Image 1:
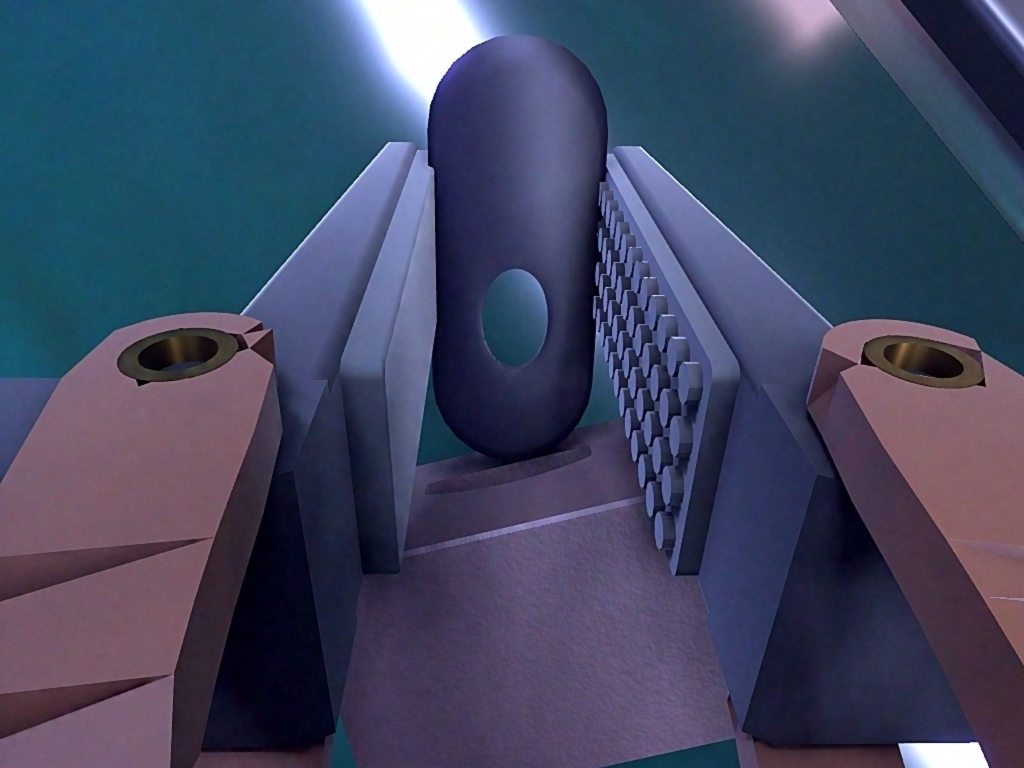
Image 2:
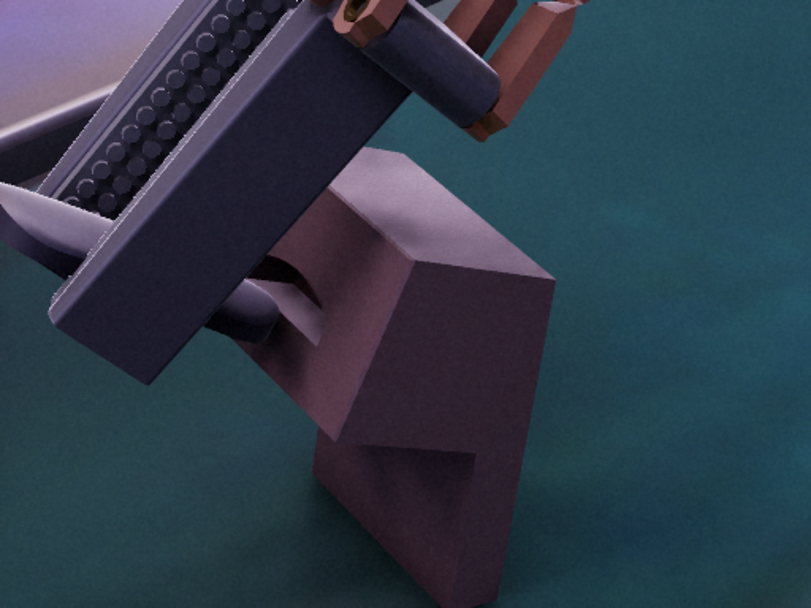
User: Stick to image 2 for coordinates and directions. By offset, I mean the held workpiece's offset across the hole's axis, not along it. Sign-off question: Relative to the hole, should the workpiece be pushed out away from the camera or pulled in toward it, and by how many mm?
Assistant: In toward the camera, 2.9 mm
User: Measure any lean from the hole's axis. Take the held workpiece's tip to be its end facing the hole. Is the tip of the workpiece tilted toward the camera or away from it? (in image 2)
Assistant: toward
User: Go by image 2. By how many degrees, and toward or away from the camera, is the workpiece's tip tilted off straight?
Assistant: 10 degrees, toward the camera.
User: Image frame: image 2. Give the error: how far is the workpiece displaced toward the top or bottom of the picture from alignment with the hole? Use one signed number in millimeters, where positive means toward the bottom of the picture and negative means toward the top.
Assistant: +4.4 mm
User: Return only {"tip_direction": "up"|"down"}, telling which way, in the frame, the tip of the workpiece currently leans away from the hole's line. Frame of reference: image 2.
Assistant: {"tip_direction": "down"}
